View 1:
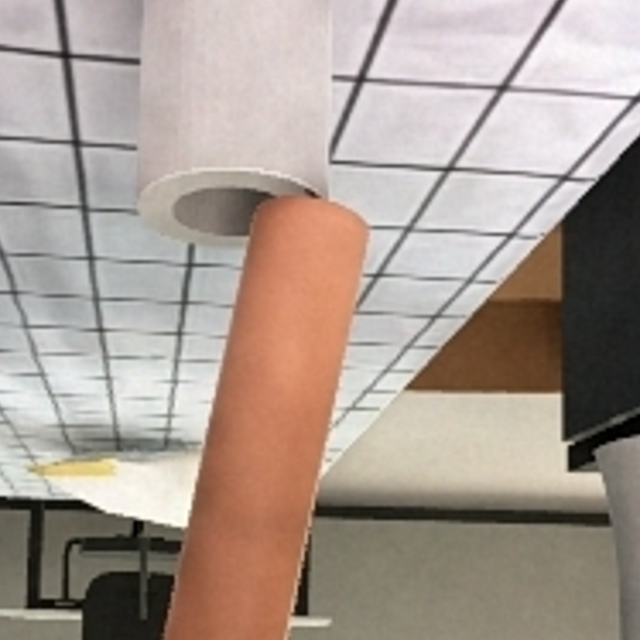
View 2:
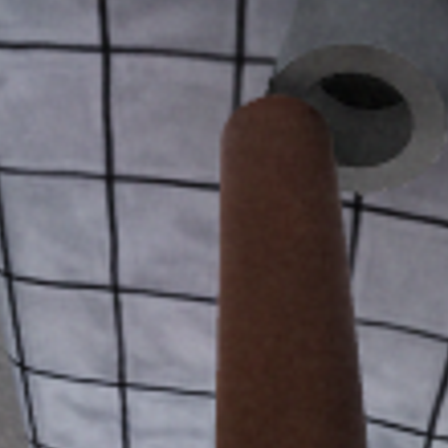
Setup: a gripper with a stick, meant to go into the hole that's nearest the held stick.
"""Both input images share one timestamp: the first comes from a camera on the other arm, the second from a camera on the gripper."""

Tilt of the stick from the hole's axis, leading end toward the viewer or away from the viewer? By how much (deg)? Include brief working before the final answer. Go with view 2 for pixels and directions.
Leading end at (276, 137)
50 mm back along its center line: (281, 262)
If it were straight, that would be at (238, 264)
The difference has a component of 9.4 px toward the viewer
At about 3.68 px/mm, that's 9.4 / 3.68 = 2.6 mm
Its tail end leans asin(2.6 / 50) = 3° that way, so its leading end points away from the viewer
So: away, 3°
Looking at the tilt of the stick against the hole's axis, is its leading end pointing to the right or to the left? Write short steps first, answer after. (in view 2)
Leading end at (276, 137)
50 mm back along its center line: (281, 262)
If it were straight, that would be at (238, 264)
The difference has a component of 40.7 px to the right
At about 4.95 px/mm, that's 40.7 / 4.95 = 8.2 mm
Its tail end leans asin(8.2 / 50) = 9° that way, so its leading end points to the left
So: left
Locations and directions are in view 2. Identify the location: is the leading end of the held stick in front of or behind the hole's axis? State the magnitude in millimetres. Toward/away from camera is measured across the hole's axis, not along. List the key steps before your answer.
View 2: leading end at (276, 137), hole at (354, 121)
View 1: leading end at (312, 218), hole at (231, 212)
Let g be the gap along the axis, d the offset away from view 2's camera, and s the offset to the right in view 2
s ≈ -16.6 mm
In view 2 it looks 7.5 mm out along the axis: 0.52 g + 0.85 d + 0.05 s = 7.5
In view 1 it looks 0.7 mm out along the axis: 0.92 g - 0.38 d - 0.08 s = 0.7
Solving: g = 2.7 mm, d = 8.2 mm
So: behind, 8.2 mm
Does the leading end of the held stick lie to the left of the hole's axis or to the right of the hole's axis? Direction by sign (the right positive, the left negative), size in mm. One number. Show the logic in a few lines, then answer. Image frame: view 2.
Leading end at (276, 137), hole at (354, 121)
Gap along the axis ≈ 2.7 mm
Pushed straight in, it lands at (278, 132)
Its miss has a component of 71.4 px to the left
Scale that way ≈ 4.3 px/mm
Offset = 71.4 / 4.3 = 16.6 mm
So: -16.6
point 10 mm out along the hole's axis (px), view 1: (230, 255)
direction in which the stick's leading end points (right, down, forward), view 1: [0.20, -0.98, 0.07]
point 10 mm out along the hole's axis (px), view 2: (350, 142)
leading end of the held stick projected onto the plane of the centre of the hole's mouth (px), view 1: (313, 206)
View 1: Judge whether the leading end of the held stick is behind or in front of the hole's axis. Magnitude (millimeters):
in front, 4.0 mm
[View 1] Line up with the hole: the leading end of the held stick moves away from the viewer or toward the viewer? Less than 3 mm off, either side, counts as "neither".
away
